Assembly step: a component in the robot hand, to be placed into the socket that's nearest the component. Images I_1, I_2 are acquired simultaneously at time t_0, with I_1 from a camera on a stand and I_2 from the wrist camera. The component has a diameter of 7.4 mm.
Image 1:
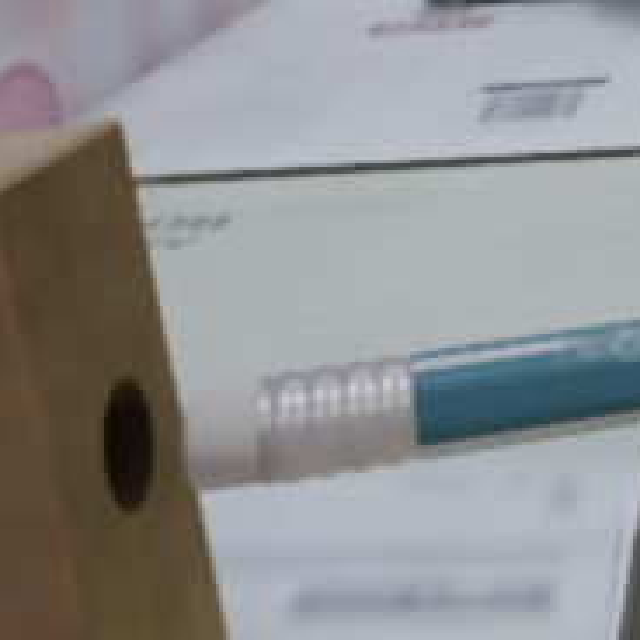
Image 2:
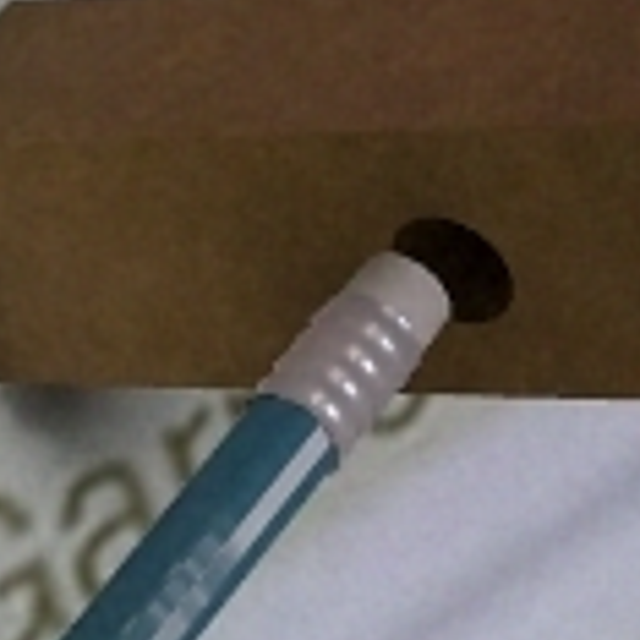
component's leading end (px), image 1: (189, 442)
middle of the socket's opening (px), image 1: (129, 444)
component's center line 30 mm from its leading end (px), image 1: (621, 374)
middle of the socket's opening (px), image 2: (451, 270)
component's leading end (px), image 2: (411, 285)
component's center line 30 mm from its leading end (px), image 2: (166, 591)
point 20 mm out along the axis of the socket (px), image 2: (308, 456)
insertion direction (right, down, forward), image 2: [0.57, -0.62, 0.54]
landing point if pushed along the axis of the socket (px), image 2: (442, 244)
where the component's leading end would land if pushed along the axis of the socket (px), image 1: (119, 457)

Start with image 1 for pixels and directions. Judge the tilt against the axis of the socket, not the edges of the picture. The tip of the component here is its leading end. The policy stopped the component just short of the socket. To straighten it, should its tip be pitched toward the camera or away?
Its tip should be pitched away from the camera.

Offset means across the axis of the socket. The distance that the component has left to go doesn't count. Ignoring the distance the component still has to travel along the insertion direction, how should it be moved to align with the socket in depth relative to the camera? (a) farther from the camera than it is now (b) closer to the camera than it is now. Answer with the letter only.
a

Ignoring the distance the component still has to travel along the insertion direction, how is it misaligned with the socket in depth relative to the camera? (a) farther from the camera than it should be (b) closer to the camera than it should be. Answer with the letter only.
b

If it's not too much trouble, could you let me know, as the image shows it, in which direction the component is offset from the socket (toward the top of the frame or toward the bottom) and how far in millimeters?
Toward the bottom of the frame, 0.7 mm
